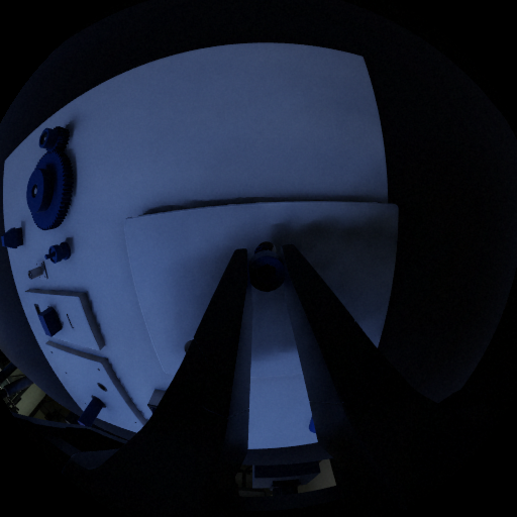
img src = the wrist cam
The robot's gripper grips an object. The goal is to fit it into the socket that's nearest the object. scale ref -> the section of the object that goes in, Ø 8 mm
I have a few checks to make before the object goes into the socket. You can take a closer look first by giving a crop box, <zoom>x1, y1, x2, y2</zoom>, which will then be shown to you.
<zoom>200, 190, 310, 300</zoom>
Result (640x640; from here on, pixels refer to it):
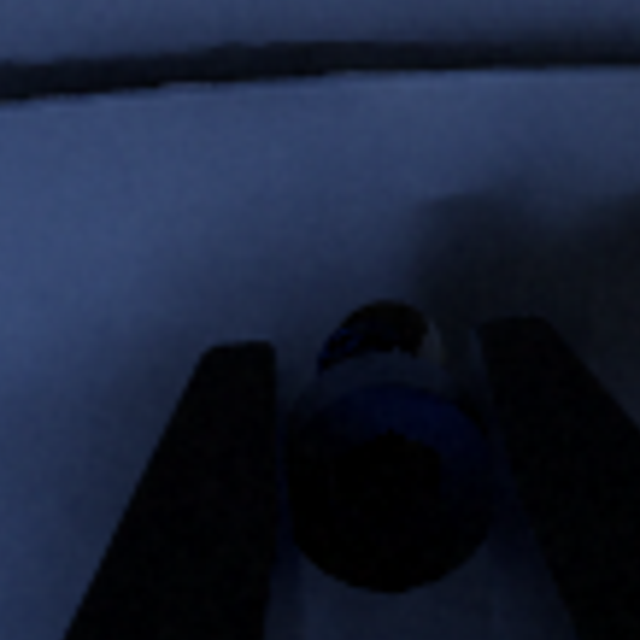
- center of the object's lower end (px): (367, 366)
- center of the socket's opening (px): (387, 356)
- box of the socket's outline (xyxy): [331, 302, 442, 409]
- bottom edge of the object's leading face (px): (367, 415)
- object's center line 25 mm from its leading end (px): (387, 473)
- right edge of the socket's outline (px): (442, 356)
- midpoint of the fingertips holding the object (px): (358, 384)
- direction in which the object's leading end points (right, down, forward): [-0.02, -0.28, 0.96]
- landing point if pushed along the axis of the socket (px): (366, 359)
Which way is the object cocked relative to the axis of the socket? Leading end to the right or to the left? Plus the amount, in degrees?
0 degrees
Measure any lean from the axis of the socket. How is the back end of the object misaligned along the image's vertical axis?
Tilted down
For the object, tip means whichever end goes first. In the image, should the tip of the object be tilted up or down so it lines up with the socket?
down
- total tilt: 2 degrees
